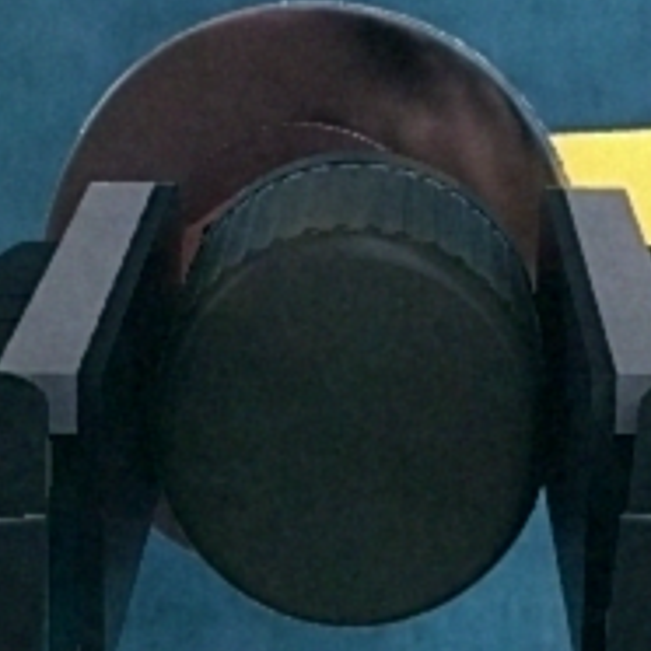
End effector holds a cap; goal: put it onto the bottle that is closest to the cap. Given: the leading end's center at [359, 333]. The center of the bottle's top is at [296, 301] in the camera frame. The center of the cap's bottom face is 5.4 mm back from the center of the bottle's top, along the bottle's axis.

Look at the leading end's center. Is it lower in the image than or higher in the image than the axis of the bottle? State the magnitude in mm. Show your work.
Leading end at [359, 333], bottle at [296, 301]
Gap along the axis ≈ 5.4 mm
Pushed straight on, it lands at [359, 329]
Its miss has a component of 28.5 px toward the bottom of the picture
Scale that way ≈ 12.21 px/mm
Offset = 28.5 / 12.21 = 2.3 mm
Answer: lower, 2.3 mm
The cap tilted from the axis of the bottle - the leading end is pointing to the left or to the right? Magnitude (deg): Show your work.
Leading end at [359, 333]
10 mm back along its center line: [355, 382]
If it were straight, that would be at [359, 342]
The difference has a component of 3.2 px to the left
At about 13.14 px/mm, that's 3.2 / 13.14 = 0.2 mm
Its back end leans asin(0.2 / 10) = 1° that way, so its leading end points to the right
Answer: right, 1°
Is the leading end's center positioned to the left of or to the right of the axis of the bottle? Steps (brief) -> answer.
Leading end at [359, 333], bottle at [296, 301]
Gap along the axis ≈ 5.4 mm
Pushed straight on, it lands at [359, 329]
Its miss has a component of 63.5 px to the right
Scale that way ≈ 11.89 px/mm
Offset = 63.5 / 11.89 = 5.3 mm
Answer: right
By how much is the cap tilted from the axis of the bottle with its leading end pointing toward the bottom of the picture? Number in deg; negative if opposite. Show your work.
Leading end at [359, 333]
10 mm back along its center line: [355, 382]
If it were straight, that would be at [359, 342]
The difference has a component of 40.7 px toward the bottom of the picture
At about 13.58 px/mm, that's 40.7 / 13.58 = 3.0 mm
Its back end leans asin(3.0 / 10) = 17° that way, so its leading end points toward the top of the picture
Answer: -17
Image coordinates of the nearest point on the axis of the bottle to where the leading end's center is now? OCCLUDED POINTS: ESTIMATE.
[294, 304]
